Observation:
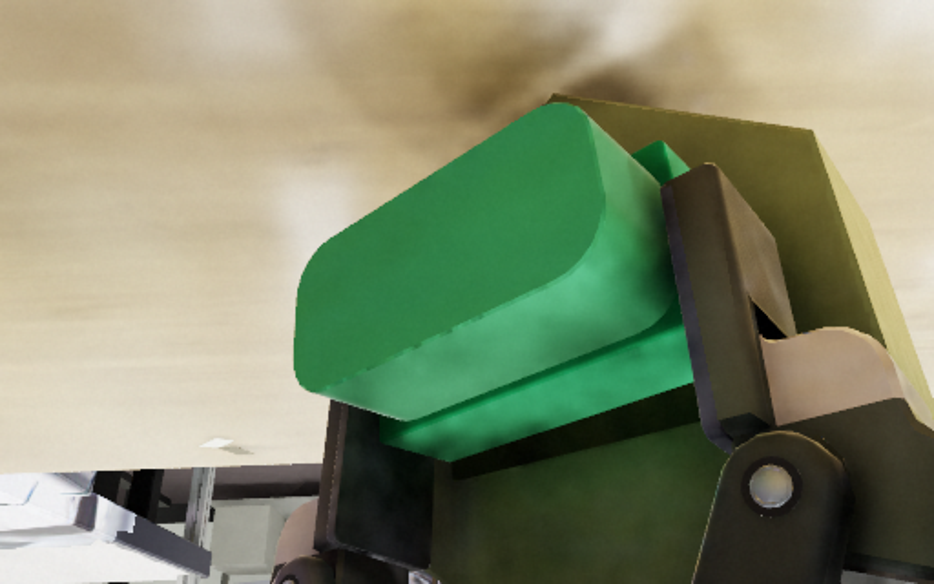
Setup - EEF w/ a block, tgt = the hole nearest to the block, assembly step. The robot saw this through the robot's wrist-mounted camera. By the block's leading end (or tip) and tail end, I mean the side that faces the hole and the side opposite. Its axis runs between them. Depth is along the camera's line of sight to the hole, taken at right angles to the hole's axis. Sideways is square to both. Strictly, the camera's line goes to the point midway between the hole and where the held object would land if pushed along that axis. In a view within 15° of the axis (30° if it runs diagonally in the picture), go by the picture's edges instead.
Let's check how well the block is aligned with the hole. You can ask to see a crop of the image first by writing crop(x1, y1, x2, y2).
crop(250, 14, 820, 584)
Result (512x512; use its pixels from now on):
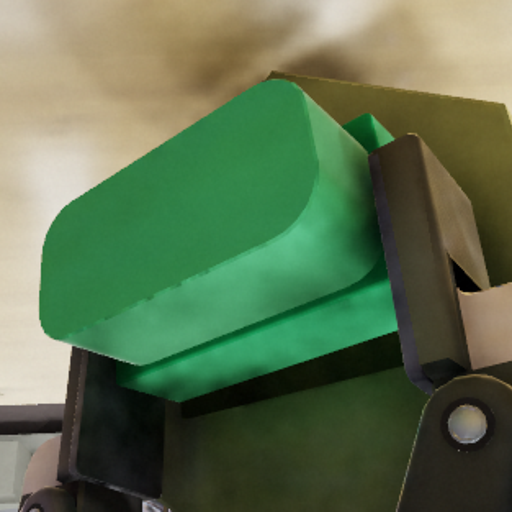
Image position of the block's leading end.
(288, 289)
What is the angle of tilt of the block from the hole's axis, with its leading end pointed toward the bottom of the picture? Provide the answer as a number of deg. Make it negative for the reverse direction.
-1.1
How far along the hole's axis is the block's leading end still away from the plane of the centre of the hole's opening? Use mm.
4.4 mm
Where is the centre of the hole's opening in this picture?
(298, 311)
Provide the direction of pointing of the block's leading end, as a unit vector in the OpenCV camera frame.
[0.65, 0.34, 0.68]
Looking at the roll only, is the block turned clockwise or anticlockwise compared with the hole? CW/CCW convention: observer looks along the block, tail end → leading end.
Anticlockwise
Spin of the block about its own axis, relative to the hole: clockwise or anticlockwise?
Anticlockwise
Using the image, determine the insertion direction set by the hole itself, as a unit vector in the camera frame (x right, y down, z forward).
[0.64, 0.36, 0.68]
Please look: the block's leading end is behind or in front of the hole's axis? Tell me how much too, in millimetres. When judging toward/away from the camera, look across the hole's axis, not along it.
1.6 mm behind
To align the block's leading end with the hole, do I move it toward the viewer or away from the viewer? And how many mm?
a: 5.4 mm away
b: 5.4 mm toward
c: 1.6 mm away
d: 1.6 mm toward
d
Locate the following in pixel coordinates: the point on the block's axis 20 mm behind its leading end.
(227, 256)
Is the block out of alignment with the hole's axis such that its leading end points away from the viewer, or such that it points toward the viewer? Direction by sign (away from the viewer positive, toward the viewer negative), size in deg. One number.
-0.4
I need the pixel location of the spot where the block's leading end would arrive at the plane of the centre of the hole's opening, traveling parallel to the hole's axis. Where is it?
(299, 296)
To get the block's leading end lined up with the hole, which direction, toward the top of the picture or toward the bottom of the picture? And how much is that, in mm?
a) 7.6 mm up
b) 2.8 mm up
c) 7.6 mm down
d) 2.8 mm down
d
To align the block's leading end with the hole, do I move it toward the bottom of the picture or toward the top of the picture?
Down
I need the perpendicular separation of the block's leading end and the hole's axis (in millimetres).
3.2
